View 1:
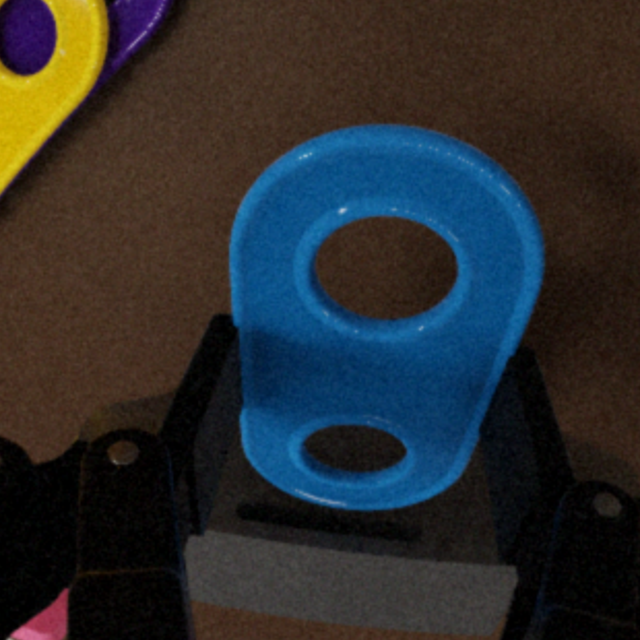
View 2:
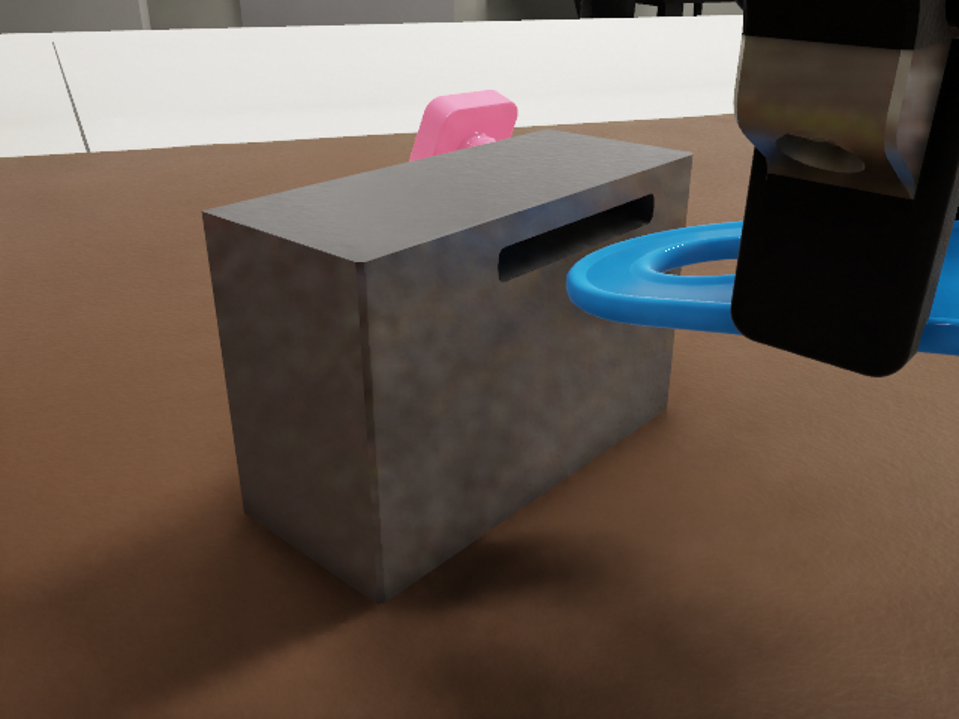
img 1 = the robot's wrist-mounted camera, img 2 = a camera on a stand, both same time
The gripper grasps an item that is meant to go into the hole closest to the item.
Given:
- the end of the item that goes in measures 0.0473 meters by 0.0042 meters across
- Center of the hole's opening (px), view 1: [329, 523]
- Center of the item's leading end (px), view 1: [346, 504]
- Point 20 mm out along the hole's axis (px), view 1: [337, 473]
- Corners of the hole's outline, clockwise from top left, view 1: [239, 500], [422, 524], [422, 543], [234, 518]
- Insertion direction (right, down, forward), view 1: [-0.12, 0.84, 0.53]
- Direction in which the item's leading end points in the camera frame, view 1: [-0.09, 0.73, 0.68]
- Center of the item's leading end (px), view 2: [592, 261]
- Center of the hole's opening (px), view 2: [583, 234]
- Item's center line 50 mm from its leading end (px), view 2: [877, 272]
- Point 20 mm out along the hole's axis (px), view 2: [677, 257]
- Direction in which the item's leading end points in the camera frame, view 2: [-0.74, -0.11, 0.66]
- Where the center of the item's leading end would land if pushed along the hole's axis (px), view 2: [571, 256]
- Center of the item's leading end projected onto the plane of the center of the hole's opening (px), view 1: [344, 515]

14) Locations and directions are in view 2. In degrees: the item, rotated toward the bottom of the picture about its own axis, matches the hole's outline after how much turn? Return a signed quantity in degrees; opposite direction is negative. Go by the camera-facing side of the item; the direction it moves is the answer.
-1

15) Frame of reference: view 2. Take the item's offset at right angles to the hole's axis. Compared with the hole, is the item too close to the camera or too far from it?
Too close

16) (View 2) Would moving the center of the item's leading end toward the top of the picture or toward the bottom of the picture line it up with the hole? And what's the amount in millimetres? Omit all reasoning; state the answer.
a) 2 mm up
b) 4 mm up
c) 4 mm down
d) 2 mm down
b

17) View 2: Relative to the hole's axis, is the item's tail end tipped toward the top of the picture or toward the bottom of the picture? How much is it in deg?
Up, 10 deg

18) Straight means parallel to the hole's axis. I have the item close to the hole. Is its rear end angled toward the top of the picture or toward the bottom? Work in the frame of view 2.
Top

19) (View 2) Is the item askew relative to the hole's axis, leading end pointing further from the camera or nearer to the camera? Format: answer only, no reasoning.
Further

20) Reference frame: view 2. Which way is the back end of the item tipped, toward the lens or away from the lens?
Toward the lens

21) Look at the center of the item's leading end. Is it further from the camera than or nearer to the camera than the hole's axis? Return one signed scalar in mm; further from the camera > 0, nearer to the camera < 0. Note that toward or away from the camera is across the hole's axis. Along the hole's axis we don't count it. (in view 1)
4

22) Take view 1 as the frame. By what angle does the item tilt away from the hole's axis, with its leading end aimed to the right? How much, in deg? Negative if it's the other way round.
0

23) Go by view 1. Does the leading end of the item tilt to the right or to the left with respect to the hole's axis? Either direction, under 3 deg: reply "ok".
ok
